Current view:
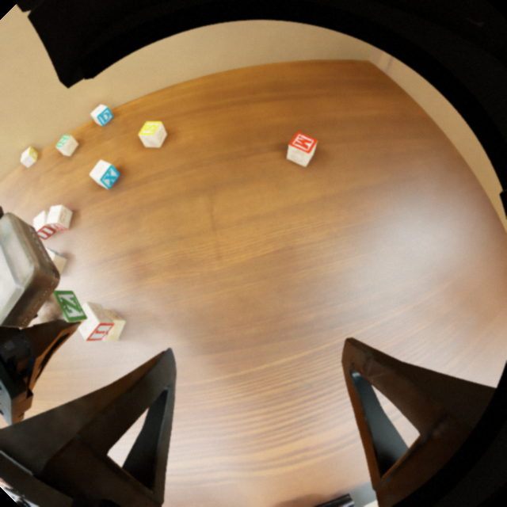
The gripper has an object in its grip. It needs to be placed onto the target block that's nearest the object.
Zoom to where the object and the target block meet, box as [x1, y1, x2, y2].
[20, 260, 130, 370]
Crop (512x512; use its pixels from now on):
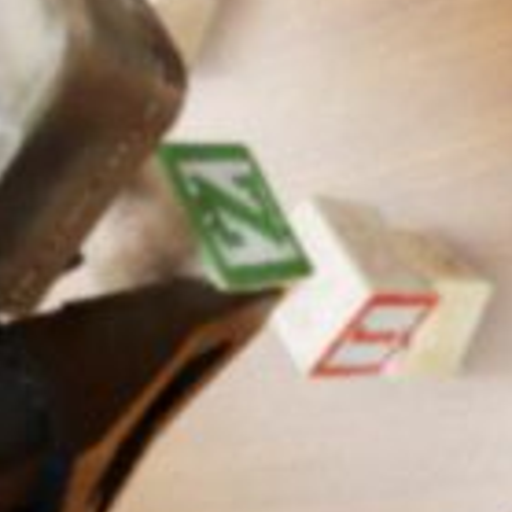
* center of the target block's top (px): x=303, y=285
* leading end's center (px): x=237, y=247
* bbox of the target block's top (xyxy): [241, 191, 373, 378]
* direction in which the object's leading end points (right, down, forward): [-0.09, 0.15, 0.98]
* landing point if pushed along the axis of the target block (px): x=330, y=257
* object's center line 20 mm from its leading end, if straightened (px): x=169, y=239
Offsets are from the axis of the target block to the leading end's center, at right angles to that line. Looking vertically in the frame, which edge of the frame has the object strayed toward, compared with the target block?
The top edge
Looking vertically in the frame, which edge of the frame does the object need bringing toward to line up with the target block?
The bottom edge
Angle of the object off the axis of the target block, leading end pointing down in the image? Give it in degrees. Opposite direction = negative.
-7
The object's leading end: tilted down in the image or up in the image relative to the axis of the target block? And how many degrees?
7 deg up
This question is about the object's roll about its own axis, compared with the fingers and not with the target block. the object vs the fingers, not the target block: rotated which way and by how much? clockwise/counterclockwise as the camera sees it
clockwise, 9°
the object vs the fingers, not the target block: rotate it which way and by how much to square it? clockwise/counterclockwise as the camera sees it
counterclockwise, 9°
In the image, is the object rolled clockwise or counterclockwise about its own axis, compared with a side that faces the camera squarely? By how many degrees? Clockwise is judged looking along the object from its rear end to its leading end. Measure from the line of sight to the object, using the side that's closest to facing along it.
27 deg counterclockwise
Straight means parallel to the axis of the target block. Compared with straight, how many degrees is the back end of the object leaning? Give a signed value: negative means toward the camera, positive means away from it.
-6°
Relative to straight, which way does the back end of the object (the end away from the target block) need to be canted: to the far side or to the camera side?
Far side
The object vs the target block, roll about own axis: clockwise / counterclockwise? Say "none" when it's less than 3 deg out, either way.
clockwise
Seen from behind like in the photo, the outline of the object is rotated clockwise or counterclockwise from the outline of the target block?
clockwise
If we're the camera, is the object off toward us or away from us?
toward us
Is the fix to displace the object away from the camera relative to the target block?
Yes
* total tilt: 9 deg
